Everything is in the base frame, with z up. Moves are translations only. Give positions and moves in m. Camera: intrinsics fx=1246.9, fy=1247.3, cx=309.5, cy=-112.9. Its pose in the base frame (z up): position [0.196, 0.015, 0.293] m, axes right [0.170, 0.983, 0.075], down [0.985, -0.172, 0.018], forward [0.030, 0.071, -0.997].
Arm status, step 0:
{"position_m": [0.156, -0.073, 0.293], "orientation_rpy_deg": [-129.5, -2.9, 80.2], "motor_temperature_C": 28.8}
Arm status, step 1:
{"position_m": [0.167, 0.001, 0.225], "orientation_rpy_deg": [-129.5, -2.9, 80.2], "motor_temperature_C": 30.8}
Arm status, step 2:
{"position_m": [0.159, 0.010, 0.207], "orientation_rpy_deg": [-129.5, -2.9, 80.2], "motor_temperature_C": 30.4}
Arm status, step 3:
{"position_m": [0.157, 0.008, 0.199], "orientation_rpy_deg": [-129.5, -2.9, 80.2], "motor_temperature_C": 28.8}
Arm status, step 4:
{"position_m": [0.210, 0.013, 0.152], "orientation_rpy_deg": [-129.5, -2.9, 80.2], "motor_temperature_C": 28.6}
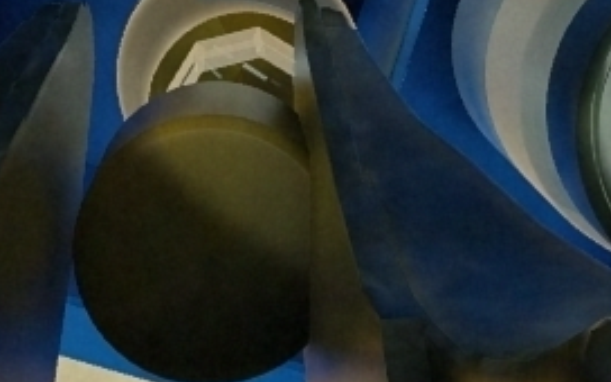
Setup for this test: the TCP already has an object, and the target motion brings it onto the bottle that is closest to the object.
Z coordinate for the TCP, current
0.152
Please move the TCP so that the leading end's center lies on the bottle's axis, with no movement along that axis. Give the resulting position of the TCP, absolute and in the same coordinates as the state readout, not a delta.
[0.204, 0.018, 0.152]
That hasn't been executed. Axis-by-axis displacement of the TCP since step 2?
[0.051, 0.003, -0.055]
